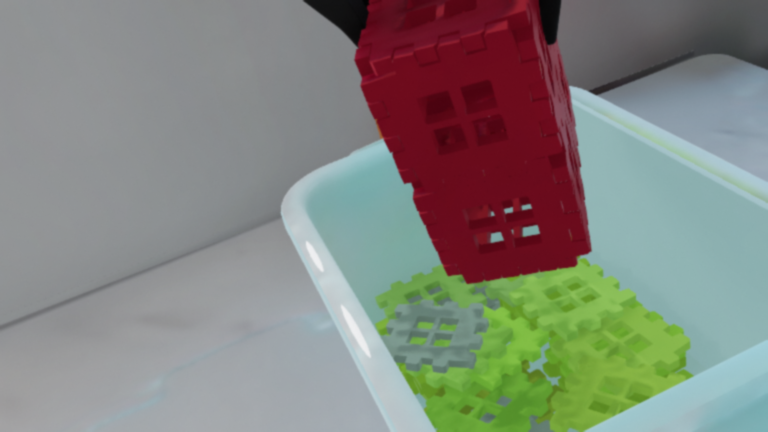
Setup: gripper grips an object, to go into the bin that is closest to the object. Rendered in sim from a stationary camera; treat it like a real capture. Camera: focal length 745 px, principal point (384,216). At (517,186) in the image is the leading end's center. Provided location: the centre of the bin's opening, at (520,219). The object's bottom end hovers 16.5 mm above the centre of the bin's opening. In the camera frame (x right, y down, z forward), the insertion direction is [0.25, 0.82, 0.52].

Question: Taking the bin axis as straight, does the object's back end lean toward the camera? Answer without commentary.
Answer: Yes
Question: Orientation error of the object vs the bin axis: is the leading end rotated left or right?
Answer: Right
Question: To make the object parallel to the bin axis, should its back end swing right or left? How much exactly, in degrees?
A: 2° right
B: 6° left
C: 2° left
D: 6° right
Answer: D
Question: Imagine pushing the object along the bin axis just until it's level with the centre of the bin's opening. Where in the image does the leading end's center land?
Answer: (523,218)
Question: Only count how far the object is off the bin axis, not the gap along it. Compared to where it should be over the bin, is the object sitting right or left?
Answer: right
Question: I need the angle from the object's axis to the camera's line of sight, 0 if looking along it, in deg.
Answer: 50°
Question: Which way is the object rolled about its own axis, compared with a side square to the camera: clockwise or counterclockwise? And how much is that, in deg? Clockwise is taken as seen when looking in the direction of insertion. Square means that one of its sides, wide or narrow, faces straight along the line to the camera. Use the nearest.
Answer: Clockwise, 11°
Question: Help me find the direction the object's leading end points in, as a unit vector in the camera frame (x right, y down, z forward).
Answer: [0.35, 0.70, 0.62]
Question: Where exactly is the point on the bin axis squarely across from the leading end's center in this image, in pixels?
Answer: (514,187)
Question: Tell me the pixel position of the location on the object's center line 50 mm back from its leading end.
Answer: (485,89)
